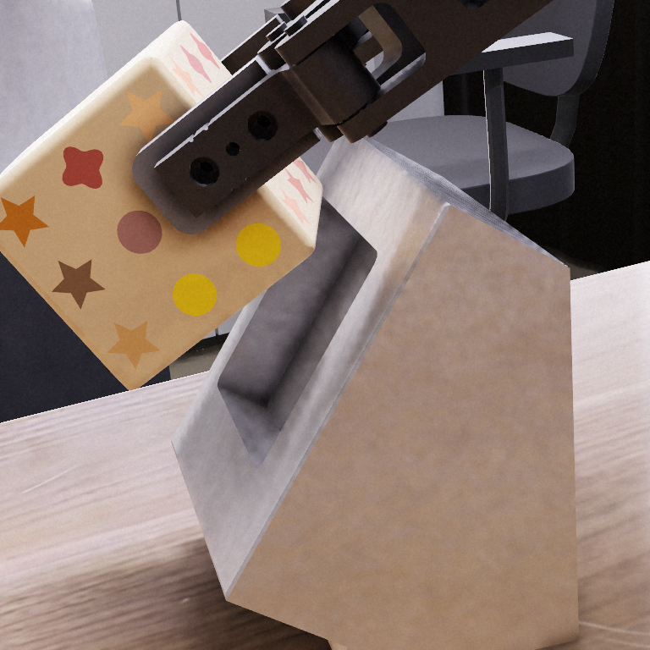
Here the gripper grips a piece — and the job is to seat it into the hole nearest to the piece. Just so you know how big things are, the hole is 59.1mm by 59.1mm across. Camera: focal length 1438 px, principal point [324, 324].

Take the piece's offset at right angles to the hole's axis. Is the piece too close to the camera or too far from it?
Too far
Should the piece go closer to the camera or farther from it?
Closer
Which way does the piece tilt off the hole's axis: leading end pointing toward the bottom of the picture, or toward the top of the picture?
down
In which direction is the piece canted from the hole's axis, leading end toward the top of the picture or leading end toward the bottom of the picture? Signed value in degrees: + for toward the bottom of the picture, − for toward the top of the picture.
23
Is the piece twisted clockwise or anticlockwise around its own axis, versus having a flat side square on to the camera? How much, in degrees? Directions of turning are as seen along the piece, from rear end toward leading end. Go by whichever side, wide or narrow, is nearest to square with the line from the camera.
16 degrees clockwise
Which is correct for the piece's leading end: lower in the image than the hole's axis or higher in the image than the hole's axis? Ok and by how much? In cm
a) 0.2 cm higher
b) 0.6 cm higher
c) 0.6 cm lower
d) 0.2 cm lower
a
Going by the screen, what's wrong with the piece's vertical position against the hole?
It's high
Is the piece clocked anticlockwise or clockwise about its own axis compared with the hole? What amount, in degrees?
11 degrees clockwise
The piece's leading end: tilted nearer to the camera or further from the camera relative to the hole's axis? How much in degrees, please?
5 degrees nearer
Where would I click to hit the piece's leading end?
[234, 286]
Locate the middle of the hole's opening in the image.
[290, 324]
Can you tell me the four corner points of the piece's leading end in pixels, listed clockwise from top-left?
[164, 315], [326, 189], [318, 252], [131, 396]
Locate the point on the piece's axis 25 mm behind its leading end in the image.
[168, 211]
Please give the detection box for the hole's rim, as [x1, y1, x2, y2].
[215, 193, 380, 472]
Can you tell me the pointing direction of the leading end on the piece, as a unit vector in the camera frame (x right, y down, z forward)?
[0.63, 0.74, 0.24]
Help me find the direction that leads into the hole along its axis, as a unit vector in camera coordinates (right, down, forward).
[0.84, 0.40, 0.35]
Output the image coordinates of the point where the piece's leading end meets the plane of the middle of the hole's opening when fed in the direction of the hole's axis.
[289, 313]
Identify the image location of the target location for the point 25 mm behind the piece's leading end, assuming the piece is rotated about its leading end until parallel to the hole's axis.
[145, 244]
